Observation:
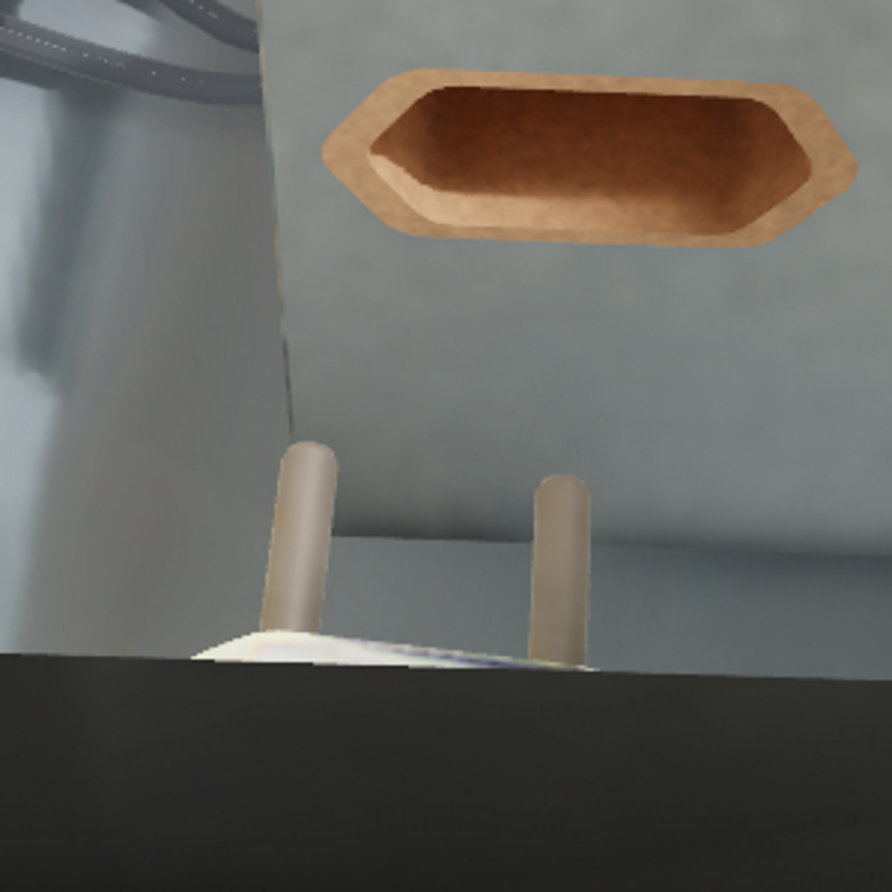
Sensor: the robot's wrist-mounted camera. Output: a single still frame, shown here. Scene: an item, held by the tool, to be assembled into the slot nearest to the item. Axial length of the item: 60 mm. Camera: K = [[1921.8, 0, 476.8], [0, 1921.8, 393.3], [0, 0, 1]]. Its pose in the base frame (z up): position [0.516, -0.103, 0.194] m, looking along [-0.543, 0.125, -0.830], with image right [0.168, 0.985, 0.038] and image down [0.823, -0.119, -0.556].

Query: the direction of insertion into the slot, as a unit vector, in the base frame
[-0.98, 0.19, 0.00]
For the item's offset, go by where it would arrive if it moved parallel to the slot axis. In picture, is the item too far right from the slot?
No
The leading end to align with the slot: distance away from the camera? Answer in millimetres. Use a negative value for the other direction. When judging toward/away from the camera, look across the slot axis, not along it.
1
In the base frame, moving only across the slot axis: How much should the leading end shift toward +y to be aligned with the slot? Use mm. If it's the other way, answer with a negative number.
12
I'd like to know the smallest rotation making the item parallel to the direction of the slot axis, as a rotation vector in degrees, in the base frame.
[0, 0, 2]
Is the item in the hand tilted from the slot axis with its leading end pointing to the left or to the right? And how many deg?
Right, 2 degrees
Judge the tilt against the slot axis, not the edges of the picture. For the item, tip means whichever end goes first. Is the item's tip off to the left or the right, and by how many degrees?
The right, 2°
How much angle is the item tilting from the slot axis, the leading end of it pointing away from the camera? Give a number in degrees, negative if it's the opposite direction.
0
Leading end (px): [438, 465]
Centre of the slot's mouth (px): [590, 164]
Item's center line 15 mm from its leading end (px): [425, 639]
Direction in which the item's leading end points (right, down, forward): [0.05, -0.83, 0.55]
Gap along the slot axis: 31 mm
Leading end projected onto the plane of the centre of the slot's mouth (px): [449, 158]
